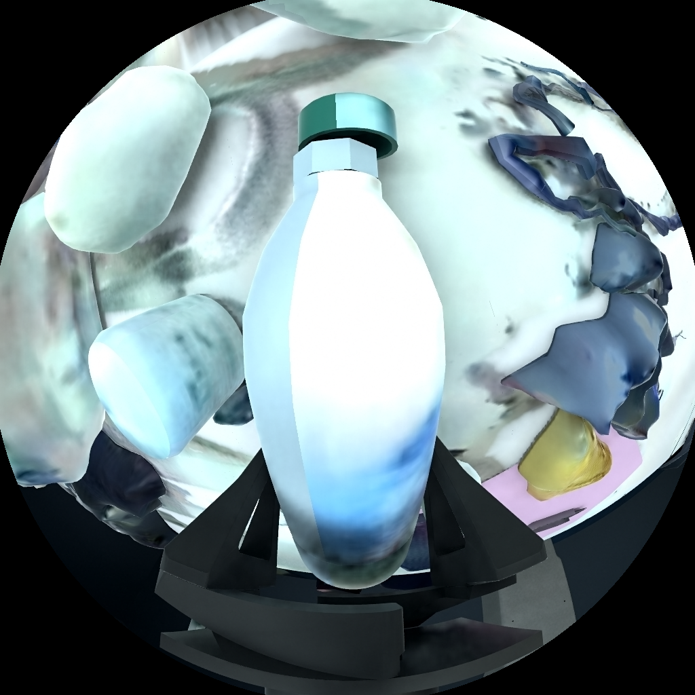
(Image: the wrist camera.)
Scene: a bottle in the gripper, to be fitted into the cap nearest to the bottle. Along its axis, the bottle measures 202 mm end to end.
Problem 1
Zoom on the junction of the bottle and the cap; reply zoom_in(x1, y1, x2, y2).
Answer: zoom_in(180, 80, 520, 420)
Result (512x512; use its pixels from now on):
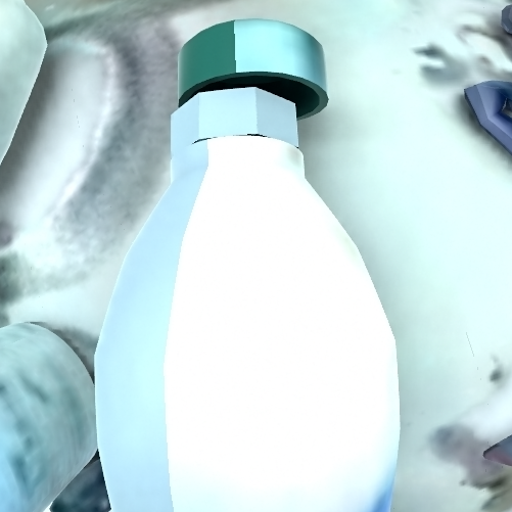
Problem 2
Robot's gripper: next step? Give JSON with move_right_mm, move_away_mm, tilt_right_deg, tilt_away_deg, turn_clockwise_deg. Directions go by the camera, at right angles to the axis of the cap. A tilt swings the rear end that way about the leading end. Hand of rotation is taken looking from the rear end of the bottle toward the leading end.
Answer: {"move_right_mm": 4.3, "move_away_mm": 0.3, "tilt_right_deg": 0, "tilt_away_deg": 6, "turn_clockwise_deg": 0}
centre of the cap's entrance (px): [253, 103]
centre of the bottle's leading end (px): [235, 117]
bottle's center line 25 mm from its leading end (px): [239, 216]
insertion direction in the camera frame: [-0.04, -0.92, -0.39]
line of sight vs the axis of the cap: 66.5°
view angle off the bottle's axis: 62.2°
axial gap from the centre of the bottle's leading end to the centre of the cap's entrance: 3.8 mm
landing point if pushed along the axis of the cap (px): [234, 103]
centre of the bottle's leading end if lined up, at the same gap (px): [254, 117]
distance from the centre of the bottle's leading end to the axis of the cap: 4.3 mm
